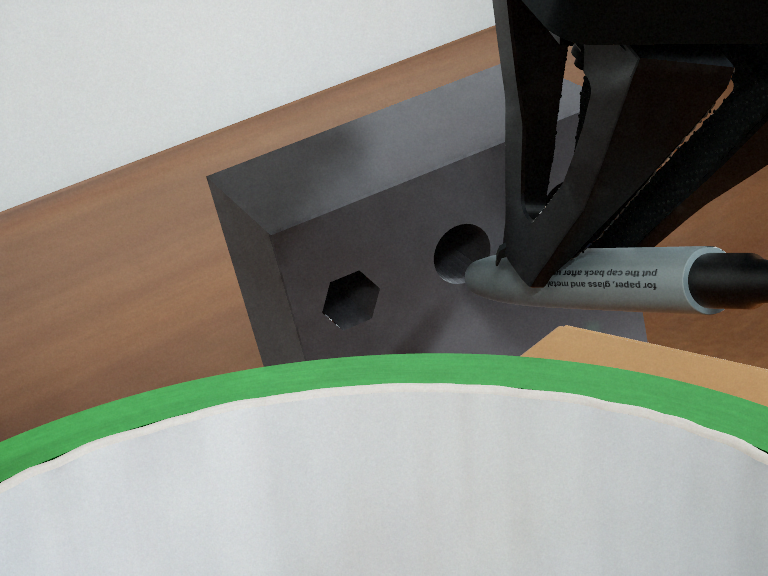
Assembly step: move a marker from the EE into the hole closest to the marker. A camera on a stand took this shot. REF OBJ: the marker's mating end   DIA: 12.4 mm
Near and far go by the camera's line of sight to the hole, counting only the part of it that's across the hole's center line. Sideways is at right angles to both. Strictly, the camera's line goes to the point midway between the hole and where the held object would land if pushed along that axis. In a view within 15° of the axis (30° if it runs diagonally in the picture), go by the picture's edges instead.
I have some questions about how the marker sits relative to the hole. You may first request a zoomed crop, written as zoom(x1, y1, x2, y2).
zoom(320, 160, 610, 450)
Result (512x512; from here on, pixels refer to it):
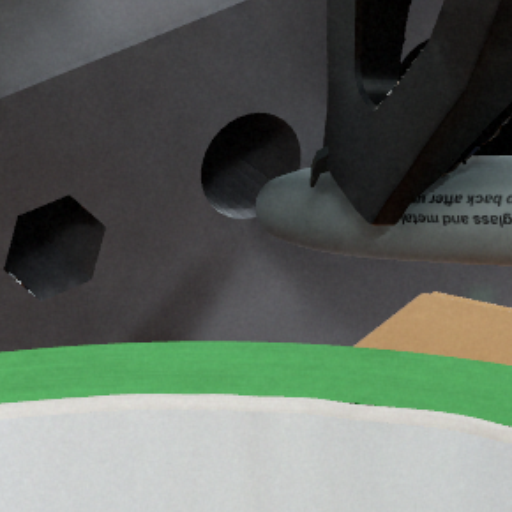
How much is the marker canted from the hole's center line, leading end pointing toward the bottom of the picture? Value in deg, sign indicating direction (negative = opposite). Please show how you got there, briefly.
Leading end at [275, 207]
50 mm back along its center line: [488, 209]
If it were straight, that would be at [474, 353]
The difference has a component of 124.6 px toward the top of the picture
At about 8.67 px/mm, that's 124.6 / 8.67 = 14.4 mm
Its rear end leans asin(14.4 / 50) = 17° that way, so its leading end points toward the bottom of the picture
=> +17
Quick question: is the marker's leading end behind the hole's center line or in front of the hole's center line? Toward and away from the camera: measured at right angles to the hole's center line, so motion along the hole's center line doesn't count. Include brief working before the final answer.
Leading end at [275, 207], hole at [251, 166]
Gap along the axis ≈ 4.0 mm
Pushed straight in, it lands at [262, 197]
Its miss has a component of 27.2 px away from the viewer
Scale that way ≈ 6.24 px/mm
Offset = 27.2 / 6.24 = 4.4 mm
=> Behind
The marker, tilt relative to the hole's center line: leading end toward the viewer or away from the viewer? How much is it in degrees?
Away, 10 degrees
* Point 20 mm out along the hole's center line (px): [323, 217]
